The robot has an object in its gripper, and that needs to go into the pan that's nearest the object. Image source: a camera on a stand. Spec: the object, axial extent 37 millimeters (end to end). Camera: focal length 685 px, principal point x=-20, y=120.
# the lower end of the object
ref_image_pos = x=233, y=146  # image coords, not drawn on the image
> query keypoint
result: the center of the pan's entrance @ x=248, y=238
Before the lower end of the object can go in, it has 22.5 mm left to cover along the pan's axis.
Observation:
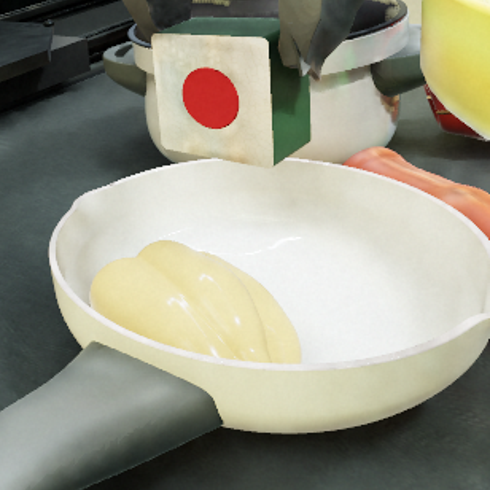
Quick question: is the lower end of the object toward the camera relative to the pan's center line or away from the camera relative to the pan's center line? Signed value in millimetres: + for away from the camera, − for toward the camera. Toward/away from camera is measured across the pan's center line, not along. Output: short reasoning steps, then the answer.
Leading end at x=233, y=146, pan at x=248, y=238
Gap along the axis ≈ 22.5 mm
Pushed straight in, it lands at x=237, y=213
Its miss has a component of 24.5 px away from the camera
Scale that way ≈ 1.6 px/mm
Offset = 24.5 / 1.6 = 15.3 mm
Answer: 15.3
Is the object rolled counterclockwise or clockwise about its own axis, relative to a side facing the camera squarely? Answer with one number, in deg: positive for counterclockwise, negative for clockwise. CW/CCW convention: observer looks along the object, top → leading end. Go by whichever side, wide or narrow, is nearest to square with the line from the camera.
-32
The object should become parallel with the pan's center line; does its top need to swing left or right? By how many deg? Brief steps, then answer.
Leading end at x=233, y=146
30 mm back along its center line: x=227, y=49
If it were straight, that would be at x=228, y=49
The difference has a component of 0.6 px left
At about 3.71 px/mm, that's 0.6 / 3.71 = 0.2 mm
Its top leans asin(0.2 / 30) = 0° that way
Answer: 0°
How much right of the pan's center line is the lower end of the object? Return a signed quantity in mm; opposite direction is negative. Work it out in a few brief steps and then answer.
Leading end at x=233, y=146, pan at x=248, y=238
Gap along the axis ≈ 22.5 mm
Pushed straight in, it lands at x=237, y=213
Its miss has a component of 9.7 px left
Scale that way ≈ 3.57 px/mm
Offset = 9.7 / 3.57 = 2.7 mm
Answer: -2.7
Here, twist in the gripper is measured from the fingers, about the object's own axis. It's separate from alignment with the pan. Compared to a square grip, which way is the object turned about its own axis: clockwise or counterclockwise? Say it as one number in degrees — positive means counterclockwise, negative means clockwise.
4
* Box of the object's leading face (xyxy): [161, 126, 311, 170]
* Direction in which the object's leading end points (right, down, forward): [0.17, 0.94, 0.30]
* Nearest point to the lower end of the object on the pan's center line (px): x=245, y=166
